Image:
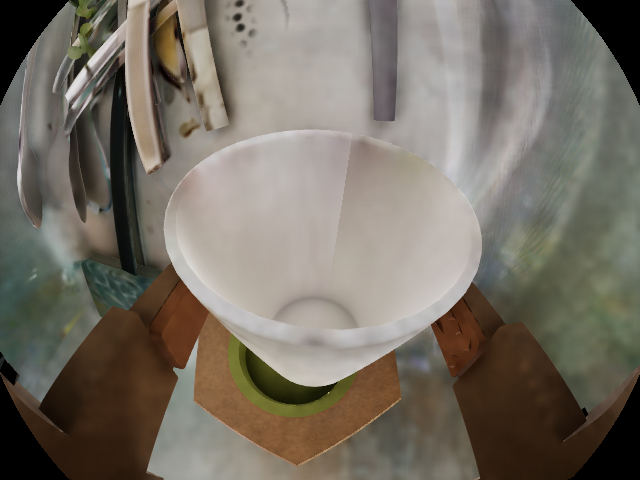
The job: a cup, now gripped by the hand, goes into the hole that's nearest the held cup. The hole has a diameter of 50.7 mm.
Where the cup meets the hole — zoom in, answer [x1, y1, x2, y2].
[110, 100, 490, 480]
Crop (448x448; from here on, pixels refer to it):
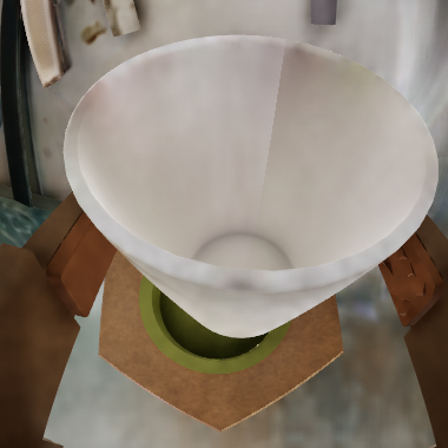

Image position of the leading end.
(240, 280)

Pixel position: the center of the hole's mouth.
(214, 296)

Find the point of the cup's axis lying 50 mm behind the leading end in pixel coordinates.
(247, 197)

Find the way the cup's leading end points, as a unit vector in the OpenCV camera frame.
[-0.05, 0.71, 0.71]

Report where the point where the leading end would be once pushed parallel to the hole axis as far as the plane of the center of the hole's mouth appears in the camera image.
(240, 284)

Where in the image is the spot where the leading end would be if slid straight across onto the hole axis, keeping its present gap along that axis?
(213, 292)

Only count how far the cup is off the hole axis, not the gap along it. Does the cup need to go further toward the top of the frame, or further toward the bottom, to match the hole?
Further toward the bottom

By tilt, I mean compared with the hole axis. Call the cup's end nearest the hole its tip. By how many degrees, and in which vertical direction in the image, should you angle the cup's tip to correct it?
8° up

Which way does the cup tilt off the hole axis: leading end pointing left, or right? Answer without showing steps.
Left
